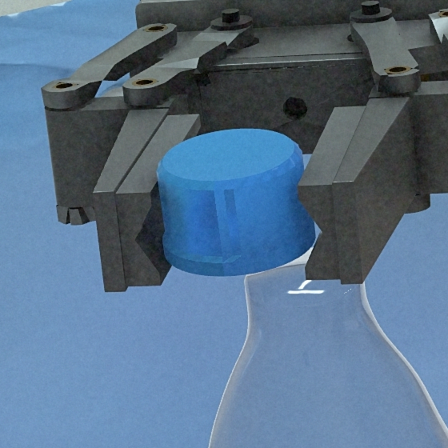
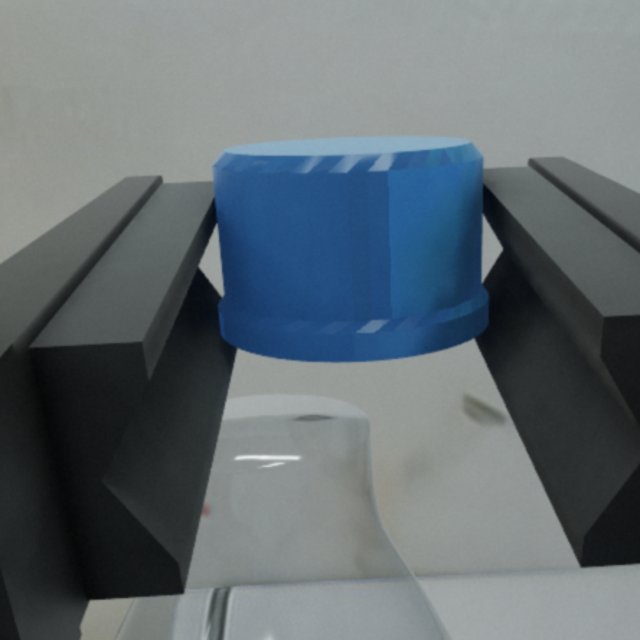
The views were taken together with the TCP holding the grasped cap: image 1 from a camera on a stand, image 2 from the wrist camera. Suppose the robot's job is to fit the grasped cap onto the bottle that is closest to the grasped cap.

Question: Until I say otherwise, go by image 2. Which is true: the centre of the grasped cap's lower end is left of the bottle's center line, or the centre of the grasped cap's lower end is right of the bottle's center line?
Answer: right

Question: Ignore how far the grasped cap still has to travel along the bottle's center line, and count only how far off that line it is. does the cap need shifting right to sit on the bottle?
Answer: no

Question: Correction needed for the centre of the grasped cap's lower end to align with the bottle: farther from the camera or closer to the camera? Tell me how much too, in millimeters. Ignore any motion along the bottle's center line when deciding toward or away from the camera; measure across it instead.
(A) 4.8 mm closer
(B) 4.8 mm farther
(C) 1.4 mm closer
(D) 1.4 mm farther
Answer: A

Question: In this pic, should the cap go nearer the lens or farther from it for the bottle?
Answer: Nearer

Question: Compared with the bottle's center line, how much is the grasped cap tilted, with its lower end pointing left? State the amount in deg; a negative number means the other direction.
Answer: 0

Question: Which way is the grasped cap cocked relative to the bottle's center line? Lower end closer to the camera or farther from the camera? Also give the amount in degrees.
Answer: 3 degrees farther
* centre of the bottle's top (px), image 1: (303,275)
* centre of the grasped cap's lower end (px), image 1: (239,243)
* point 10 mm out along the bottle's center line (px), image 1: (298,234)
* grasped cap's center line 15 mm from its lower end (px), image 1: (231,179)
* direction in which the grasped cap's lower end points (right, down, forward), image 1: [0.13, 0.90, 0.42]
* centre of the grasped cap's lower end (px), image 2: (354,321)
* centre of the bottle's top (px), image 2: (262,425)
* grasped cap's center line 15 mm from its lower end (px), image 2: (349,197)
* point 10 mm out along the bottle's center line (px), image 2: (256,344)
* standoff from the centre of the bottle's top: 11.1 mm
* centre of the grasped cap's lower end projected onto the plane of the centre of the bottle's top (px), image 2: (358,407)
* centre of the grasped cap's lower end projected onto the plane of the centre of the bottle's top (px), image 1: (246,289)

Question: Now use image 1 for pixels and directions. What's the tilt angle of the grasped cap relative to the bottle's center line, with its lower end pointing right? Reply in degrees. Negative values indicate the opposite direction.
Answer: -1
